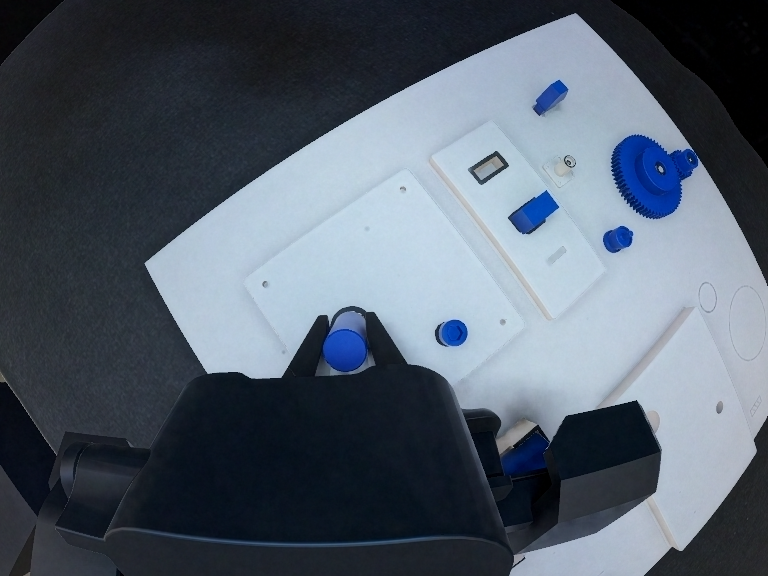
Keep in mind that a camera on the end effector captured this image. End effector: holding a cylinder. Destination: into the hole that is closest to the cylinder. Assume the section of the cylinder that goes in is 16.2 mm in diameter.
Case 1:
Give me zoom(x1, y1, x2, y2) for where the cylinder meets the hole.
zoom(310, 270, 410, 370)
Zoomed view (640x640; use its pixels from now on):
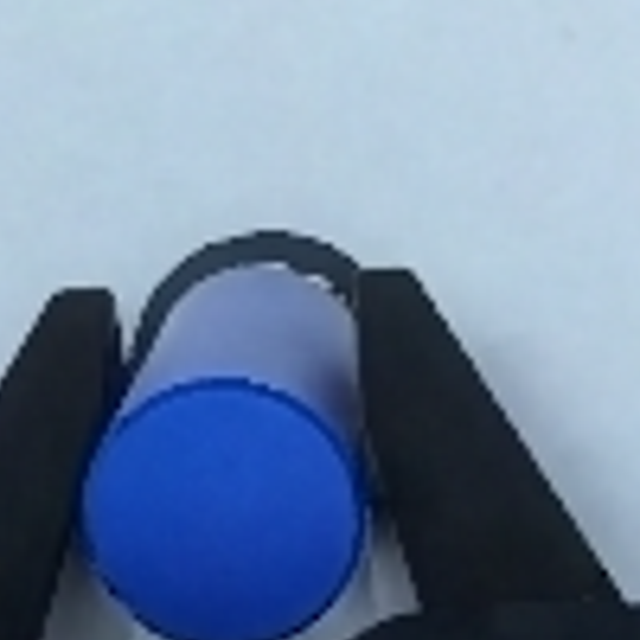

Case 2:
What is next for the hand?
Swing the cylinder's tail end 12.0° up in the image, pivoting on its lower end. Then guide it straight in.

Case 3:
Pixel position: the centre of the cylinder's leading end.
[260, 369]

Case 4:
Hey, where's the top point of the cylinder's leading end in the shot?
[260, 263]

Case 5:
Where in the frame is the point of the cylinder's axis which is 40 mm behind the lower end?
[230, 479]

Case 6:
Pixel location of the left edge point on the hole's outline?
[157, 368]

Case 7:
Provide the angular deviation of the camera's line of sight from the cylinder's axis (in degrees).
10.0°

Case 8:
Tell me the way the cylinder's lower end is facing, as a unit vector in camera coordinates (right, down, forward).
[-0.04, -0.07, 1.00]

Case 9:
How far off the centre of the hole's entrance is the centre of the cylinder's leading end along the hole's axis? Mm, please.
Hard to tell from nearly end-on: roughly 0 to 16 mm. A look from the side would settle it.

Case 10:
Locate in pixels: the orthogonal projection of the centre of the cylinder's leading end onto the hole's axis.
[262, 365]

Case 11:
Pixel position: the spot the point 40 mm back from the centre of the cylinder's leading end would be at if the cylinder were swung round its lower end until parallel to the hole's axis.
[244, 343]

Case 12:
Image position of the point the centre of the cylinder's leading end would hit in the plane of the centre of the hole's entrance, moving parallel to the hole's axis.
[263, 373]
